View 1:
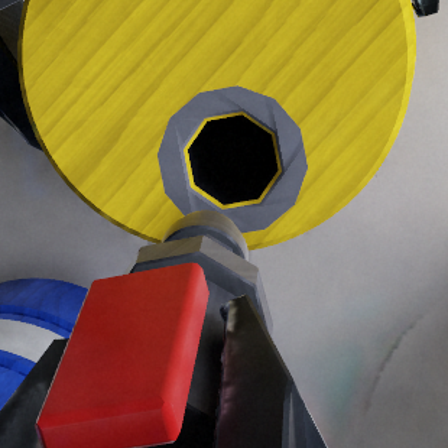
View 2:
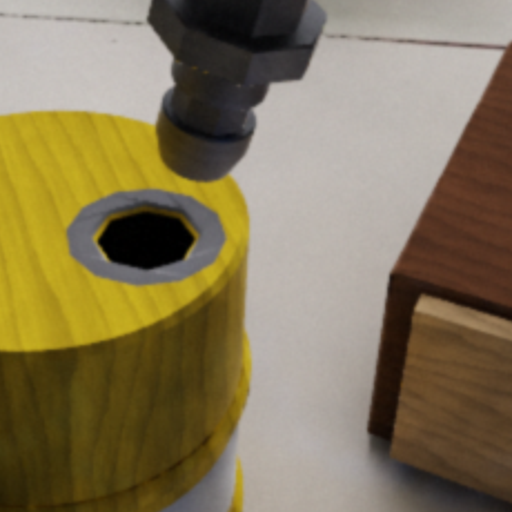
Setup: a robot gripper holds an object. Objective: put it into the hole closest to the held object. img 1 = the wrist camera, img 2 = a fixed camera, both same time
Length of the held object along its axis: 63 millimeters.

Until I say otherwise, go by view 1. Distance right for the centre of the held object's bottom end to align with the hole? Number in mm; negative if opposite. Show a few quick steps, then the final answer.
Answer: Leading end at (206, 241), hole at (232, 161)
Gap along the axis ≈ 16.7 mm
Pushed straight in, it lands at (220, 218)
Its miss has a component of 11.9 px left
Scale that way ≈ 6.62 px/mm
Offset = 11.9 / 6.62 = 1.8 mm
=> +1.8
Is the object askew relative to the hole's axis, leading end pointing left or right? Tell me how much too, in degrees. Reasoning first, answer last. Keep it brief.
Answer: Leading end at (206, 241)
30 mm back along its center line: (180, 354)
If it were straight, that would be at (175, 295)
The difference has a component of 4.6 px right
At about 8.58 px/mm, that's 4.6 / 8.58 = 0.5 mm
Its back end leans asin(0.5 / 30) = 1° that way, so its leading end points left
=> 1° left
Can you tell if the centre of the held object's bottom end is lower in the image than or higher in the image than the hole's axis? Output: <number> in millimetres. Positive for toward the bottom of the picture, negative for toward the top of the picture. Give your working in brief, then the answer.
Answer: Leading end at (206, 241), hole at (232, 161)
Gap along the axis ≈ 16.7 mm
Pushed straight in, it lands at (220, 218)
Its miss has a component of 57.2 px toward the bottom of the picture
Scale that way ≈ 6.61 px/mm
Offset = 57.2 / 6.61 = 8.7 mm
=> +8.7
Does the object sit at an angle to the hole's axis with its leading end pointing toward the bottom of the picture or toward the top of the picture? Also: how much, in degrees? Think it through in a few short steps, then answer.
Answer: Leading end at (206, 241)
30 mm back along its center line: (180, 354)
If it were straight, that would be at (175, 295)
The difference has a component of 61.6 px toward the bottom of the picture
At about 8.55 px/mm, that's 61.6 / 8.55 = 7.2 mm
Its back end leans asin(7.2 / 30) = 14° that way, so its leading end points toward the top of the picture
=> 14° up
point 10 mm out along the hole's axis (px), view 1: (225, 171)
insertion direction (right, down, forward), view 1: [0.11, -0.05, 0.99]
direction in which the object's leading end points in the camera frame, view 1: [0.09, -0.29, 0.95]
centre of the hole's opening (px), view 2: (146, 234)
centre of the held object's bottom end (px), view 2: (194, 158)
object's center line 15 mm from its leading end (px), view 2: (224, 63)
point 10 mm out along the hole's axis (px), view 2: (145, 175)
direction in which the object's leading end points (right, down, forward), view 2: [-0.22, 0.77, 0.60]
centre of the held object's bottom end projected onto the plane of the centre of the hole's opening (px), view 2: (193, 261)
